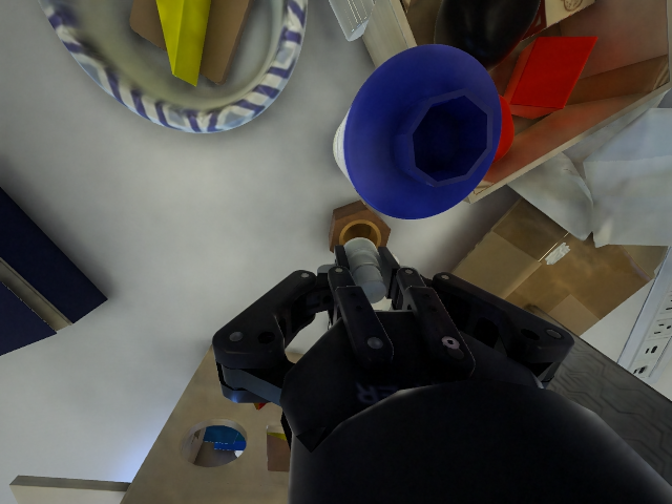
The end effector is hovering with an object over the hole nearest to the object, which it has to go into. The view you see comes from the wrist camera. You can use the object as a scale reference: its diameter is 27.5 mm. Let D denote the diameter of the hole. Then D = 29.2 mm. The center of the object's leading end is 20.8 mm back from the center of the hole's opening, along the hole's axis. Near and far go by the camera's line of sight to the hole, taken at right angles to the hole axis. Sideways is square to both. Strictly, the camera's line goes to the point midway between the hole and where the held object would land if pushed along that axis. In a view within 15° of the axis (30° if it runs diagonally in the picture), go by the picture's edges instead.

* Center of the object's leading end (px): (358, 254)
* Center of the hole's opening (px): (360, 240)
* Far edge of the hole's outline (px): (365, 255)
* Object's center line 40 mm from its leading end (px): (368, 284)
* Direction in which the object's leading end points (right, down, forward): [-0.07, -0.45, 0.89]
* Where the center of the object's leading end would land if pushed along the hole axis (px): (354, 244)
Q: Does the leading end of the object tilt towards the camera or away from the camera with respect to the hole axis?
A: Towards
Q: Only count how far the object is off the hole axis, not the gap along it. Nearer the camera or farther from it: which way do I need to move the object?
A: Nearer the camera.
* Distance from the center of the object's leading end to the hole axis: 5 mm
